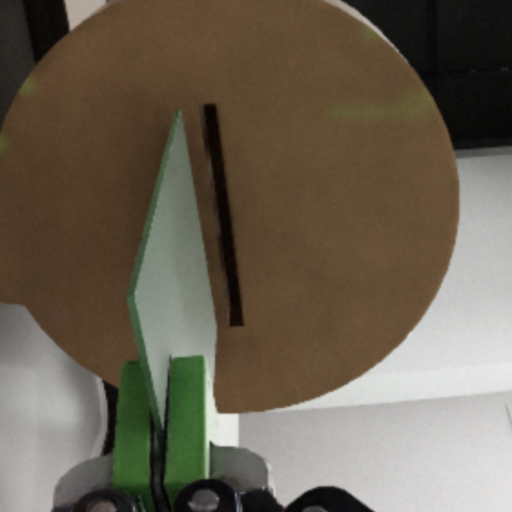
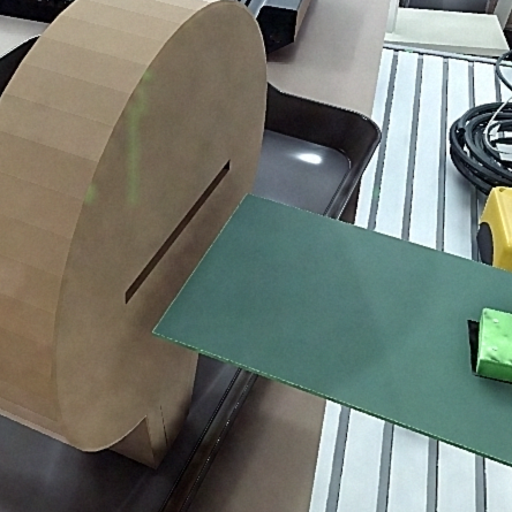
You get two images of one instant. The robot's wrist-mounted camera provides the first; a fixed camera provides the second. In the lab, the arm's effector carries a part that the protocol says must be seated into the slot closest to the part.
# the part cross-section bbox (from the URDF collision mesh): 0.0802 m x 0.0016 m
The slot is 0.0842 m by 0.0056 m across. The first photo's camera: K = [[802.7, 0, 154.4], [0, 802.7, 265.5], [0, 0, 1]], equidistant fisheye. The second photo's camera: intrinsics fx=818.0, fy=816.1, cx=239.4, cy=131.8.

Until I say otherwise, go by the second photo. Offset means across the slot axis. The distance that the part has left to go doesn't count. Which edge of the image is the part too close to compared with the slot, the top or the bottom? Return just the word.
bottom
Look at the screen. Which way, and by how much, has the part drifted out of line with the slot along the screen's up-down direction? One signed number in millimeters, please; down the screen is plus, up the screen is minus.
+8.6 mm
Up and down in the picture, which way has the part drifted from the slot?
Down
